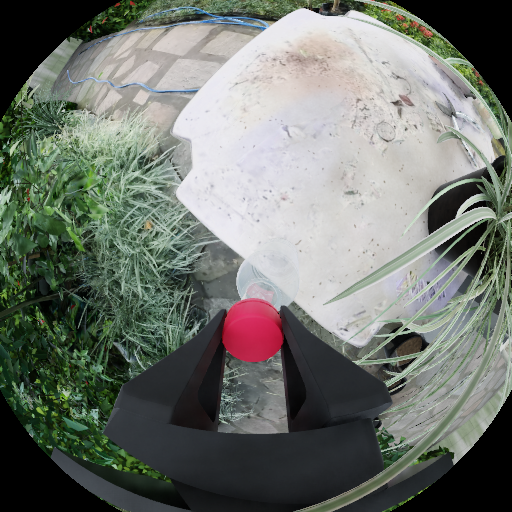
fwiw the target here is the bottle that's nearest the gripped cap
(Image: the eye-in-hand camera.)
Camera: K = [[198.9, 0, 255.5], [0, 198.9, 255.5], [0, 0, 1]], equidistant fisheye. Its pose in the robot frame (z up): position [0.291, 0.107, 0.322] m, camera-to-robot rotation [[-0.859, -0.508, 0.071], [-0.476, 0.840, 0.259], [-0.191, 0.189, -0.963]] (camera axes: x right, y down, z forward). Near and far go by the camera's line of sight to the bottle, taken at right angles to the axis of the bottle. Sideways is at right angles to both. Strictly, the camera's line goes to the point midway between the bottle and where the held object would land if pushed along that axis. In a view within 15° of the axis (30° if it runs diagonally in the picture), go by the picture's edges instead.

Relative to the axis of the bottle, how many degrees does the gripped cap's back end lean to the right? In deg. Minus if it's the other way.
11
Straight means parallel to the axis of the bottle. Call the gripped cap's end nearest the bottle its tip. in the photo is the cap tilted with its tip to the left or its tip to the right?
left
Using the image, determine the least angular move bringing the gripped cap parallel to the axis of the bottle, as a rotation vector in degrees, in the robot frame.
[-4, 10, 0]
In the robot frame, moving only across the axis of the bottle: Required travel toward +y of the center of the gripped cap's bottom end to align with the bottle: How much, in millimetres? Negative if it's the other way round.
5.4
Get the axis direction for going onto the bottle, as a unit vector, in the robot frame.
[0.00, 0.00, -1.00]
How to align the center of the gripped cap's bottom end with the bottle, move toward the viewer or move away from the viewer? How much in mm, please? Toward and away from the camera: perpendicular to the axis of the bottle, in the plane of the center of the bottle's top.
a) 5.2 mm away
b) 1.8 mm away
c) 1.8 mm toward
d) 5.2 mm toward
a
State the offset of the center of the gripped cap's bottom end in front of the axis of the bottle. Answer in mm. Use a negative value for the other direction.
5.2
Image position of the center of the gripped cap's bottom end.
(253, 322)
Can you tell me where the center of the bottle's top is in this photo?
(257, 306)
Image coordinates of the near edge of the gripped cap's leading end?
(263, 299)
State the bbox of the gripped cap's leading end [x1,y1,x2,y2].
[225, 297, 281, 344]
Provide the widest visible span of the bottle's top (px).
34 px
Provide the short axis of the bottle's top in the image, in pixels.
30 px
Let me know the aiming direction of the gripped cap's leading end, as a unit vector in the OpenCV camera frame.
[0.00, -0.21, 0.98]
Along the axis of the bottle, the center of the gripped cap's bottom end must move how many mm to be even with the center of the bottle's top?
30.4 mm
